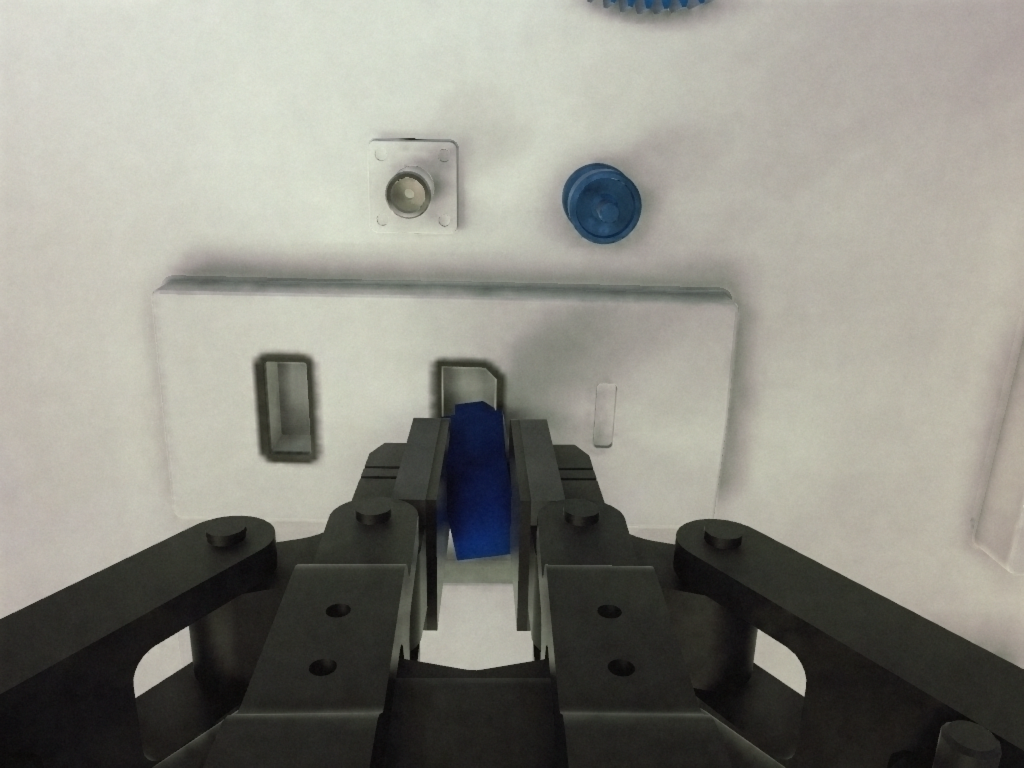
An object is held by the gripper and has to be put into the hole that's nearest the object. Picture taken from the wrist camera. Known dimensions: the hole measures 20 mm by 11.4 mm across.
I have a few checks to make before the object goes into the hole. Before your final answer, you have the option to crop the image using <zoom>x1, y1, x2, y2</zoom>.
<zoom>370, 330, 590, 550</zoom>
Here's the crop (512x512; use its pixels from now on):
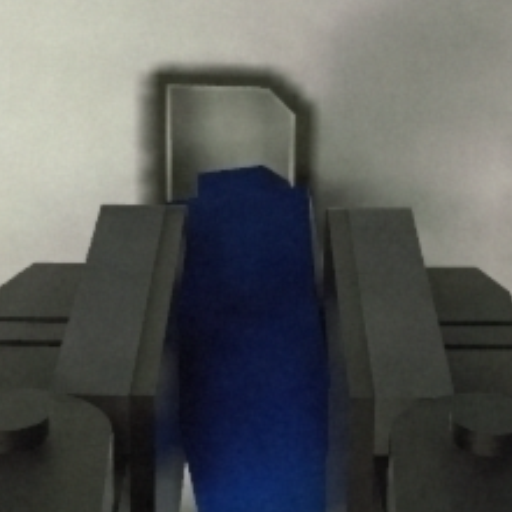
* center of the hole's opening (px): (230, 193)
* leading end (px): (256, 248)
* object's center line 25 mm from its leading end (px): (258, 416)
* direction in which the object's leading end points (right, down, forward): [-0.04, -0.46, 0.89]
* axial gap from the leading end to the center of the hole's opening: 3.3 mm
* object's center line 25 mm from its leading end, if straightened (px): (254, 373)
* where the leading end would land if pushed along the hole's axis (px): (256, 235)
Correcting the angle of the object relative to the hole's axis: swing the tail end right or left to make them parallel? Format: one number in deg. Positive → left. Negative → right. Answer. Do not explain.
+1
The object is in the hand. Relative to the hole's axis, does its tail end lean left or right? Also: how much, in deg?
right, 1°
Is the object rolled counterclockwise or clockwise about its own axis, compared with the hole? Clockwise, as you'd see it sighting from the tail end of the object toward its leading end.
counterclockwise
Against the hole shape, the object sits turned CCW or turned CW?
CCW
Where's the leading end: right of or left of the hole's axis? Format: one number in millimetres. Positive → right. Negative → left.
+2.5
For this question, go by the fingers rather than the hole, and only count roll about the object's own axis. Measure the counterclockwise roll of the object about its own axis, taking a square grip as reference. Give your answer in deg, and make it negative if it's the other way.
+9
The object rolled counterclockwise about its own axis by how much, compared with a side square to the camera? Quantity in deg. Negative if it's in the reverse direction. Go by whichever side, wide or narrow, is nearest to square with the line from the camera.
+8
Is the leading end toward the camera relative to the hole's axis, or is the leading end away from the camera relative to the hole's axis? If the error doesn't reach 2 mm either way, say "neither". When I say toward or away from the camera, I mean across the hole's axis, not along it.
away
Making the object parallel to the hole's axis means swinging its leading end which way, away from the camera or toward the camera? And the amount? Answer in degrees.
away, 9°
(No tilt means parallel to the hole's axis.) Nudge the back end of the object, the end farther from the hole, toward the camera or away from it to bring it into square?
Toward the camera
